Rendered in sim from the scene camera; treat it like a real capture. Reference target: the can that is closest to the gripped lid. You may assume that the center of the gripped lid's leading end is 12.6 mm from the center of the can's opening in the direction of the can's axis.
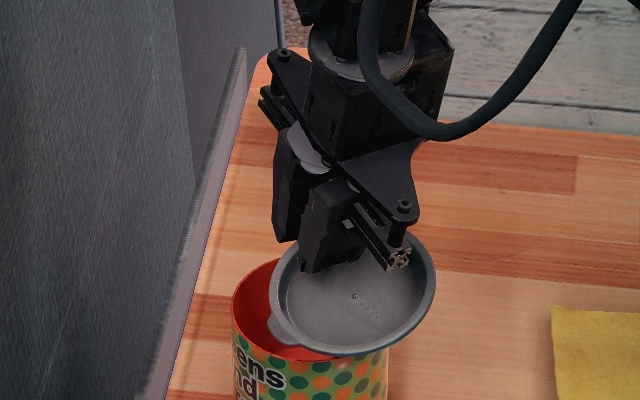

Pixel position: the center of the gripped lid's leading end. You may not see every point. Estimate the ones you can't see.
[354, 294]
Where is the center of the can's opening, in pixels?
[310, 306]
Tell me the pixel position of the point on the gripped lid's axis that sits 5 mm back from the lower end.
[352, 287]
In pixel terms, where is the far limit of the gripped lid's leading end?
[352, 238]
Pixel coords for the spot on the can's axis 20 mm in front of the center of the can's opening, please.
[310, 268]
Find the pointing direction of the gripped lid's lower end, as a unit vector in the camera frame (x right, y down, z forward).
[0.16, 0.62, 0.77]
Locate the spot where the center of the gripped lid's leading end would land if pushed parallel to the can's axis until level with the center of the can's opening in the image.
[353, 317]
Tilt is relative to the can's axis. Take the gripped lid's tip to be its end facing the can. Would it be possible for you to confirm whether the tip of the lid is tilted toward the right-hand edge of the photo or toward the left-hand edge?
It is tilted toward the right-hand edge.
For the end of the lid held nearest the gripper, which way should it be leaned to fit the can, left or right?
right
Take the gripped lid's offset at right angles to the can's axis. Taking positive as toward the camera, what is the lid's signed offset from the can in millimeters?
+7 mm
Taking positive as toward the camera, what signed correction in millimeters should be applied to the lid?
-7 mm
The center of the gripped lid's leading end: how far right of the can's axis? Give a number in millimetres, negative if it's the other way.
17
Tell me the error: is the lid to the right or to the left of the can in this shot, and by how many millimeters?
To the right, 17 millimeters
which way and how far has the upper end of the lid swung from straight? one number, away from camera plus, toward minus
-10.7°
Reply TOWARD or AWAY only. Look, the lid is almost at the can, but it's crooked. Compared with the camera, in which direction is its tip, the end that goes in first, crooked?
AWAY
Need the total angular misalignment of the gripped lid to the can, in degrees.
14.1
